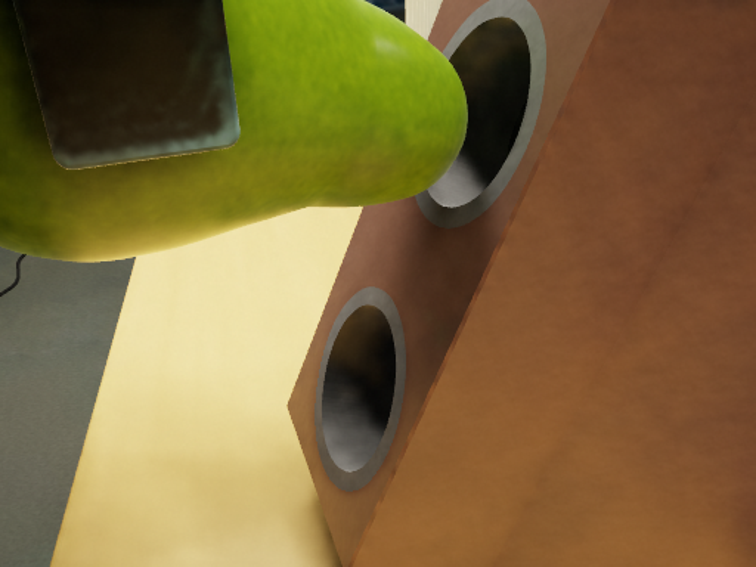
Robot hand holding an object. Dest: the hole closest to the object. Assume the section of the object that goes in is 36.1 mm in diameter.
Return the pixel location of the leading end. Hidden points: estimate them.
x=452, y=133
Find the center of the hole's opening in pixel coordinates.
x=470, y=113
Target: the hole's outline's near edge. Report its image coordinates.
x=520, y=127
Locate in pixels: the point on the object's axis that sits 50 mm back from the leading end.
x=193, y=71
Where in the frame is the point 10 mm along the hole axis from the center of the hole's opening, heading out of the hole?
x=426, y=98
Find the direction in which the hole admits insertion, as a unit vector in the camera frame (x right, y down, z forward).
[0.88, 0.18, 0.43]
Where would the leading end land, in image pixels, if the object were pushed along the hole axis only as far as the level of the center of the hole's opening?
x=462, y=136
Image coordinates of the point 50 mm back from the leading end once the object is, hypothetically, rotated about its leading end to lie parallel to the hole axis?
x=196, y=54
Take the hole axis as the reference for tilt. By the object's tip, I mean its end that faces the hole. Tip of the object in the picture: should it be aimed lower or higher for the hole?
lower
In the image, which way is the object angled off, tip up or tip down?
Tip up
